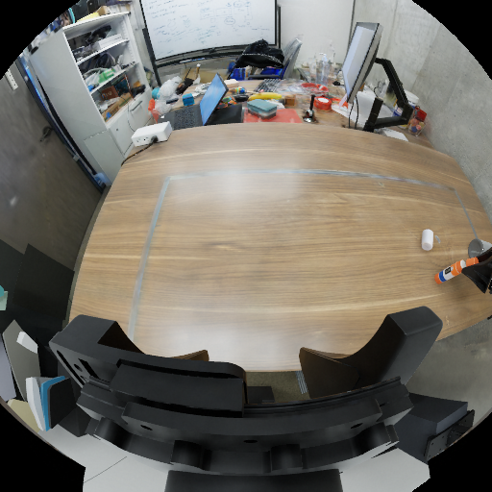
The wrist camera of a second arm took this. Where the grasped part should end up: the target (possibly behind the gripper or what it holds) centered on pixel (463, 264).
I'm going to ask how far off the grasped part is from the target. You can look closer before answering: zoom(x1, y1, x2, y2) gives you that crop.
zoom(392, 230, 492, 330)
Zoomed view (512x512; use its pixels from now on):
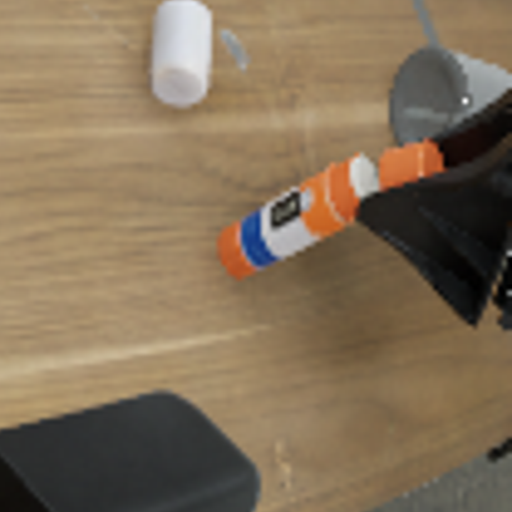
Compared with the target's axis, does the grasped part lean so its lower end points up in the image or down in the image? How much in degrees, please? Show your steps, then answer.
Lower end at (392, 182)
20 mm back along its center line: (426, 174)
If it were straight, that would be at (423, 163)
The difference has a component of 10.9 px down in the image
At about 2.35 px/mm, that's 10.9 / 2.35 = 4.6 mm
Its top leans asin(4.6 / 20) = 13° that way, so its lower end points up in the image
So: Up, 13°
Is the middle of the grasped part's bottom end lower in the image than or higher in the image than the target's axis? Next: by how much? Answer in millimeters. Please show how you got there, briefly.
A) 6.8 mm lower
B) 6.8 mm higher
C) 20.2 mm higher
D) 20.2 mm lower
Lower end at (392, 182), target at (367, 179)
Gap along the axis ≈ 12.0 mm
Pushed straight on, it lands at (374, 193)
Its miss has a component of 15.3 px down in the image
Scale that way ≈ 2.24 px/mm
Offset = 15.3 / 2.24 = 6.8 mm
So: A
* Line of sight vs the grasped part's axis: 62°
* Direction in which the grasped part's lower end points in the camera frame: [0.01, 0.23, 0.97]
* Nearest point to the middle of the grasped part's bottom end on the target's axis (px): (386, 168)
